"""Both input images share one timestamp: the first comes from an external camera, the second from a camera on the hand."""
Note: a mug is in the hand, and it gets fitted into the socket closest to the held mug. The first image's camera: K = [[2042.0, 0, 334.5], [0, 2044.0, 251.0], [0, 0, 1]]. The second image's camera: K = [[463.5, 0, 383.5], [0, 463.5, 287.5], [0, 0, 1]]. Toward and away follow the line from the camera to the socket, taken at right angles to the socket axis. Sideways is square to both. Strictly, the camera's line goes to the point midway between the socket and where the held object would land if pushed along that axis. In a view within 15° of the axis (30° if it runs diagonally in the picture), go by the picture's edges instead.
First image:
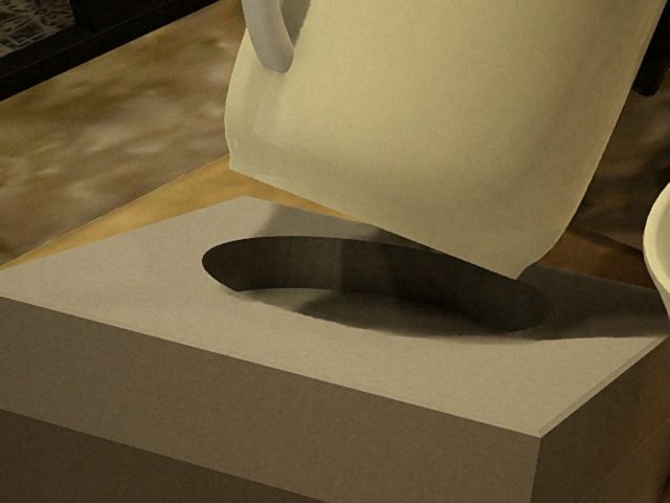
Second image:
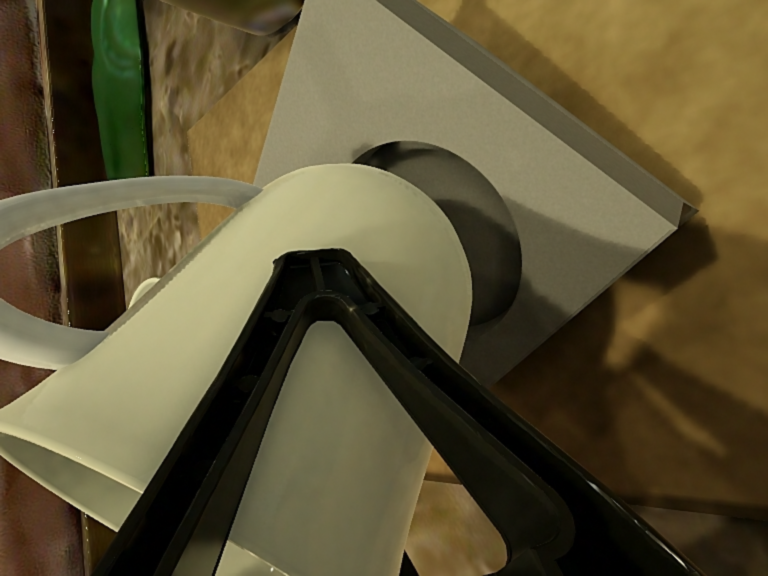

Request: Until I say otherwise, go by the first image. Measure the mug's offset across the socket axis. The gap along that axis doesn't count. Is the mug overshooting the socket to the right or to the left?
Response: left

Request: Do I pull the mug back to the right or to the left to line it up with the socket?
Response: right

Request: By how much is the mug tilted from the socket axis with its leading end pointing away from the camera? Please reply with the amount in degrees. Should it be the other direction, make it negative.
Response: -12

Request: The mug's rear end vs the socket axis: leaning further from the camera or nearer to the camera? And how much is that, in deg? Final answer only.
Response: Further, 12 degrees

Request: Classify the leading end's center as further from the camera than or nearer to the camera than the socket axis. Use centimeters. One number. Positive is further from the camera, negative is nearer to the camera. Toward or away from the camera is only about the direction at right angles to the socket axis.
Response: -0.96

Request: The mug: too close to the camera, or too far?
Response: Too close
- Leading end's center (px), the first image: (372, 224)
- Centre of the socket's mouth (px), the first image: (377, 281)
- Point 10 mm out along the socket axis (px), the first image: (384, 236)
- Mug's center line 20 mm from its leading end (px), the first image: (407, 134)
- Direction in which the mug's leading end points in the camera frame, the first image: [-0.36, 0.93, 0.02]
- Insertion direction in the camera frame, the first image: [-0.14, 0.96, 0.23]
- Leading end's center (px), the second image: (370, 249)
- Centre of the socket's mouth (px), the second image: (415, 251)
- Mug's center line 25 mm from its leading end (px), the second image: (338, 301)
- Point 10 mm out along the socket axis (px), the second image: (400, 262)
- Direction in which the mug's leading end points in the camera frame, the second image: [0.37, -0.68, 0.64]
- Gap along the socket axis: 1.45 cm
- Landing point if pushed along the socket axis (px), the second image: (393, 234)
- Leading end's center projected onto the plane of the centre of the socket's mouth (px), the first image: (362, 290)
